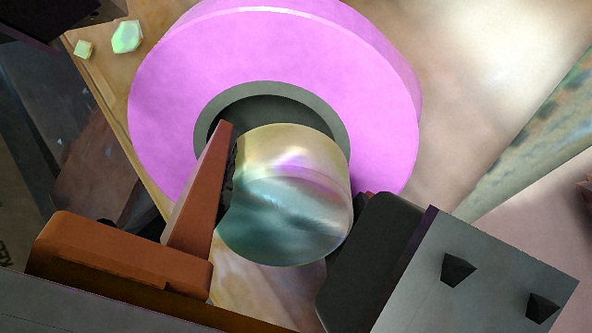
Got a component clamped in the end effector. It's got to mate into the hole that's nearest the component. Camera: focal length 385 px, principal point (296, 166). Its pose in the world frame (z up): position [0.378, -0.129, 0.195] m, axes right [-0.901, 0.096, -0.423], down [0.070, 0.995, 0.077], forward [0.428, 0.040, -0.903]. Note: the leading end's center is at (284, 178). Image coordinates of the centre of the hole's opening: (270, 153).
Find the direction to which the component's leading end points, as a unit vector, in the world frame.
[0.27, -0.61, -0.74]
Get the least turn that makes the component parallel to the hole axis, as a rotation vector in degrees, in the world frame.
[1, 3, -2]
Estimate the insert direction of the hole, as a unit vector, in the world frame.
[0.20, -0.61, -0.77]
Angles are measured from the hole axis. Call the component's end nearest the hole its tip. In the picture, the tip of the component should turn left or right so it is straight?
right
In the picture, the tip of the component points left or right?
left
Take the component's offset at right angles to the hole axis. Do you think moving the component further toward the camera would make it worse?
No
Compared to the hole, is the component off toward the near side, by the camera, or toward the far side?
Toward the far side, 3.6 mm.
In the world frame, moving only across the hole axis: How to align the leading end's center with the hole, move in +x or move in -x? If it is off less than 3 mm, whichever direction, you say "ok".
+x
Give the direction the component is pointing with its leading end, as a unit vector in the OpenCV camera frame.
[0.01, -0.65, 0.76]
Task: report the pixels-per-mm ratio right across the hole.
2.7
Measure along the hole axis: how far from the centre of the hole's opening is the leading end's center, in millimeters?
8.1 mm
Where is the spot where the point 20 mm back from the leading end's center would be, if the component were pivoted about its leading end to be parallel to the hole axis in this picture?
(277, 219)
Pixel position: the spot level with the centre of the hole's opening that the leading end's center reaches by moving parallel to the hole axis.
(286, 164)
